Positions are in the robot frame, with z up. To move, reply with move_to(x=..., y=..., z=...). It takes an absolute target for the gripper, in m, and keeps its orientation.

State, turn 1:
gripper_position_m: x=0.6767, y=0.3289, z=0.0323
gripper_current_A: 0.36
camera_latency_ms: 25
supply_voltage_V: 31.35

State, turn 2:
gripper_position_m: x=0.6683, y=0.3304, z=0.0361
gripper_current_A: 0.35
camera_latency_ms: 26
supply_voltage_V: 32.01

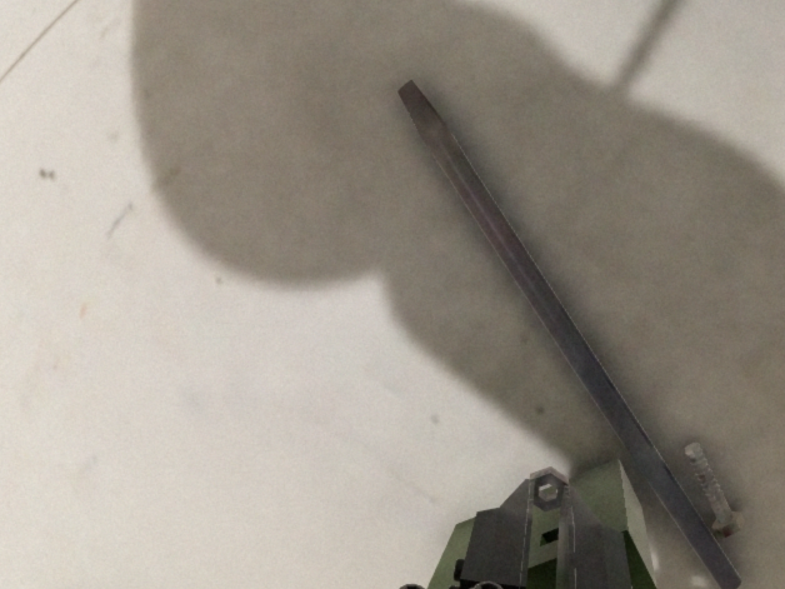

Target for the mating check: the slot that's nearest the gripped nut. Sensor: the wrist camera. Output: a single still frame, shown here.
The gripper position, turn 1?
x=0.6767, y=0.3289, z=0.0323

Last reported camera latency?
26 ms
